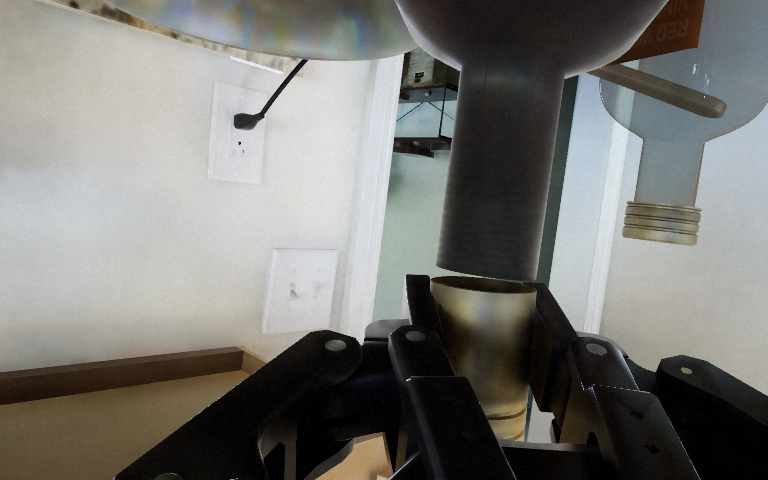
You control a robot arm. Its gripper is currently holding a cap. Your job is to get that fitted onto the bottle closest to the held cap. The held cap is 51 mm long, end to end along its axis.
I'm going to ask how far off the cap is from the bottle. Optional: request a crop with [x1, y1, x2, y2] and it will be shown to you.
[370, 220, 580, 430]
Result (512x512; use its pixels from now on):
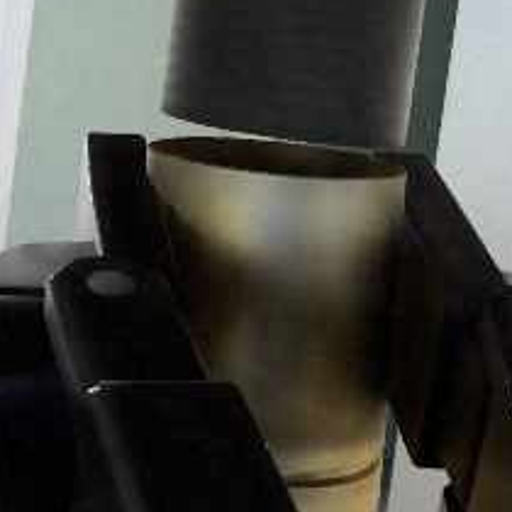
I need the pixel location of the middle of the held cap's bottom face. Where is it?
(275, 155)
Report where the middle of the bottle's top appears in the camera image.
(280, 125)
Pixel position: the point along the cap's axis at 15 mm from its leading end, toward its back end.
(263, 280)
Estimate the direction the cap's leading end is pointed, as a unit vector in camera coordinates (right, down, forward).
[0.08, -0.99, -0.06]
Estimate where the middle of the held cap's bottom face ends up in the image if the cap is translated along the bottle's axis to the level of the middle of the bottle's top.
(279, 127)
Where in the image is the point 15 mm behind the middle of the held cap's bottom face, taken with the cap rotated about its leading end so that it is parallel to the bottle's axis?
(258, 280)
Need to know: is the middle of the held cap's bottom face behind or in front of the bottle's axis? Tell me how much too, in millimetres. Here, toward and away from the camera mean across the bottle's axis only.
Can't tell exactly from this view: probably between 12.0 mm in front and 1.0 mm behind. I'd look again from closer, or from another side.
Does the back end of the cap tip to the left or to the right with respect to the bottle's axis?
right
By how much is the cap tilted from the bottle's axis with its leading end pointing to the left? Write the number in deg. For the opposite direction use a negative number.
2
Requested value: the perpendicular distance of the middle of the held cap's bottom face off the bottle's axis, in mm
2.2
